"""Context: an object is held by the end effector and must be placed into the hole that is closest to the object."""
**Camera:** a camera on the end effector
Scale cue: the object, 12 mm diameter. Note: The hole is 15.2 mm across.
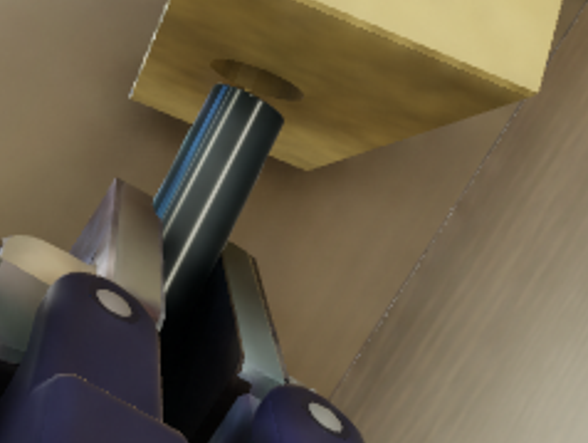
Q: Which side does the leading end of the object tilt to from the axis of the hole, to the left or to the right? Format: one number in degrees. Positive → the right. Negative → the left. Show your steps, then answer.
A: Leading end at (248, 103)
20 mm back along its center line: (187, 225)
If it were straight, that would be at (201, 232)
The difference has a component of 15.1 px to the left
At about 7.03 px/mm, that's 15.1 / 7.03 = 2.1 mm
Its back end leans asin(2.1 / 20) = 6° that way, so its leading end points to the right
Answer: +6
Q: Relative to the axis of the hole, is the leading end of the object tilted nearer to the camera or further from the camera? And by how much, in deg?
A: 2 degrees further
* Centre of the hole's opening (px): (256, 80)
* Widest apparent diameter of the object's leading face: 80 px
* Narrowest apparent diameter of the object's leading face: 20 px
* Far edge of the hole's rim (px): (252, 91)
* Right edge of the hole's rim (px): (303, 98)
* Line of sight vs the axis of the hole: 76 degrees
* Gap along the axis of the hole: 3.7 mm
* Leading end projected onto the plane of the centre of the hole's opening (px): (257, 80)
